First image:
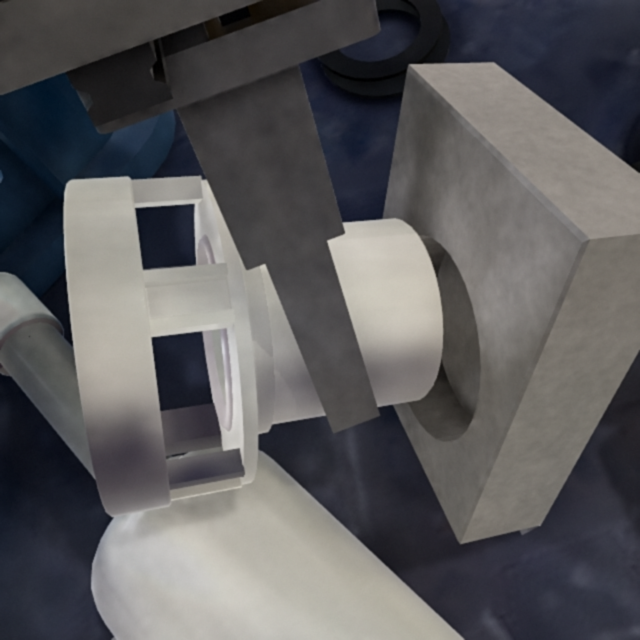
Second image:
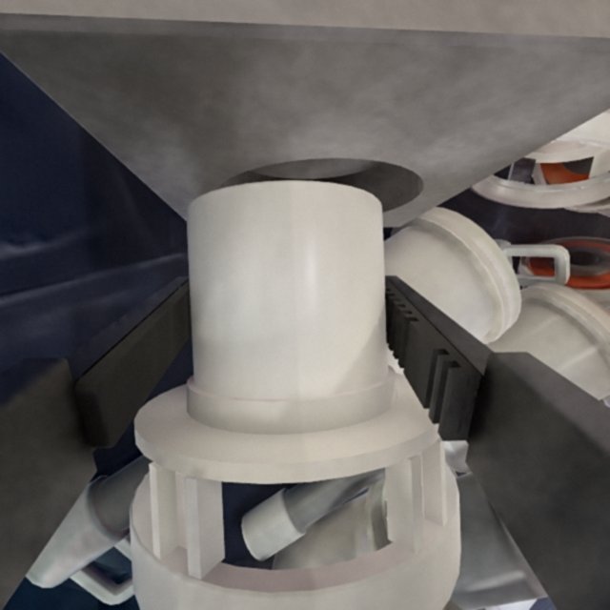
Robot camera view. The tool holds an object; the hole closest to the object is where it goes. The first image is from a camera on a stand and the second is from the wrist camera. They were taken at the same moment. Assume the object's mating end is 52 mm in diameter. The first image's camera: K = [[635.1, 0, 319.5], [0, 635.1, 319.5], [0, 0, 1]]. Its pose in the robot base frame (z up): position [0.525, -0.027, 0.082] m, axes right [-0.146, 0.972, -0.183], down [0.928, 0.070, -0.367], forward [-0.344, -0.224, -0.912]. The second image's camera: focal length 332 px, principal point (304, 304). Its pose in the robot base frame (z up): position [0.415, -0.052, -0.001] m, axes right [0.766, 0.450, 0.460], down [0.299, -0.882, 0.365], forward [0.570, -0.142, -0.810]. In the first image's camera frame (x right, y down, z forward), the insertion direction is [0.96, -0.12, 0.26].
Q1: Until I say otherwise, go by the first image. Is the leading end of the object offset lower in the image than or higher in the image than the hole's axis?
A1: higher
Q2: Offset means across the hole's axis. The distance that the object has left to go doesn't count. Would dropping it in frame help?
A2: Yes
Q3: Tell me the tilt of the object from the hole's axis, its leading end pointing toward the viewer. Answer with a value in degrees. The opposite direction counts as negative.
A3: 0
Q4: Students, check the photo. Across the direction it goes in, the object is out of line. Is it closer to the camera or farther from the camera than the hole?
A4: Farther
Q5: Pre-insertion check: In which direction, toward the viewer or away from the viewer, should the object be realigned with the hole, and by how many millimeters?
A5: Toward the viewer, 4.6 mm
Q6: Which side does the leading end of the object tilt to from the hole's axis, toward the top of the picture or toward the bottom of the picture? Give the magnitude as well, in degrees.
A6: 0°
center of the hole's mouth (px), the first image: (427, 338)
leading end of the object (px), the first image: (402, 310)
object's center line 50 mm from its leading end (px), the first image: (227, 331)
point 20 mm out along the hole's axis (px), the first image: (360, 348)
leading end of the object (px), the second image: (285, 213)
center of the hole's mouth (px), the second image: (317, 200)
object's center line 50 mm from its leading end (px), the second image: (293, 393)
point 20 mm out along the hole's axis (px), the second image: (320, 269)
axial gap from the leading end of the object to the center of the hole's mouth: 0.0045 m
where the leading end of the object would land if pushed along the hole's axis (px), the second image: (284, 197)
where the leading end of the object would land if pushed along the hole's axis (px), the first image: (416, 308)
